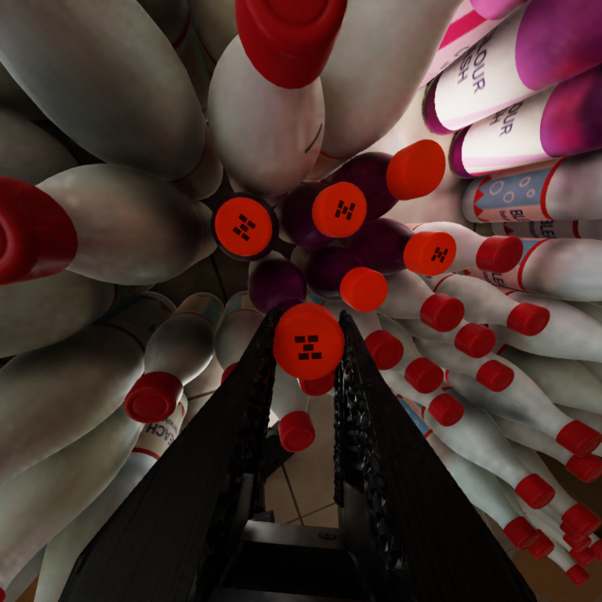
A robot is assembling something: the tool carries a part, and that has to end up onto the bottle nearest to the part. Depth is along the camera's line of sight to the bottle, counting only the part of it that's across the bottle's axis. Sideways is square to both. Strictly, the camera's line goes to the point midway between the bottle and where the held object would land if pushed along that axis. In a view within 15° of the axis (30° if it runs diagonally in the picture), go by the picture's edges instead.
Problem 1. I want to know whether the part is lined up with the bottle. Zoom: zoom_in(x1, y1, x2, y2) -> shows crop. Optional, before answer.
zoom_in(240, 250, 380, 390)
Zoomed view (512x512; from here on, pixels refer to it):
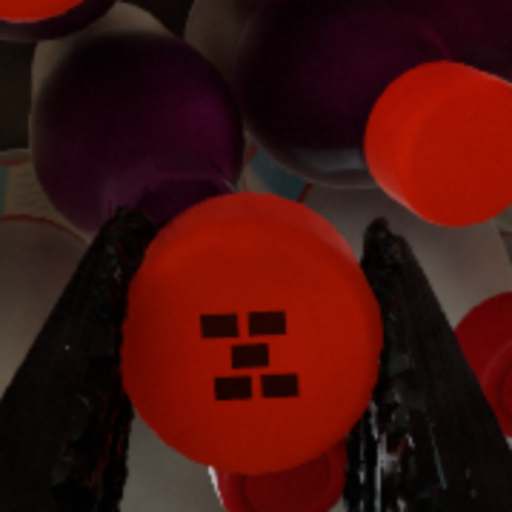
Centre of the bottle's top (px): (183,235)
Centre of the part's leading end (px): (248,309)
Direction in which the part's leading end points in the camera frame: [0.02, -0.15, 0.99]
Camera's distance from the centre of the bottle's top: 13.4 cm
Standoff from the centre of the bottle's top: 38.0 mm
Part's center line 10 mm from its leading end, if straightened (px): (270,349)
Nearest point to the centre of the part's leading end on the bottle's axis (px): (235,345)
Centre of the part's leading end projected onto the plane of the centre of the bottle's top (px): (192,207)

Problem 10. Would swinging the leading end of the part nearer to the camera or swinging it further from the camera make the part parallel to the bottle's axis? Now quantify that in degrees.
15.1° nearer

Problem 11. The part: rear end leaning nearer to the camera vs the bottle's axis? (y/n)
Yes

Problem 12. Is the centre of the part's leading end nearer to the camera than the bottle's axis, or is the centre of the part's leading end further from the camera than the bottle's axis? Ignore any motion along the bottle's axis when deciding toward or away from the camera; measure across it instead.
Nearer

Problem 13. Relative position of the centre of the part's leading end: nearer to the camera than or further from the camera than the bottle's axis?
Nearer

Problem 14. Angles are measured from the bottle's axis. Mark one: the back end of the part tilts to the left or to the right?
left
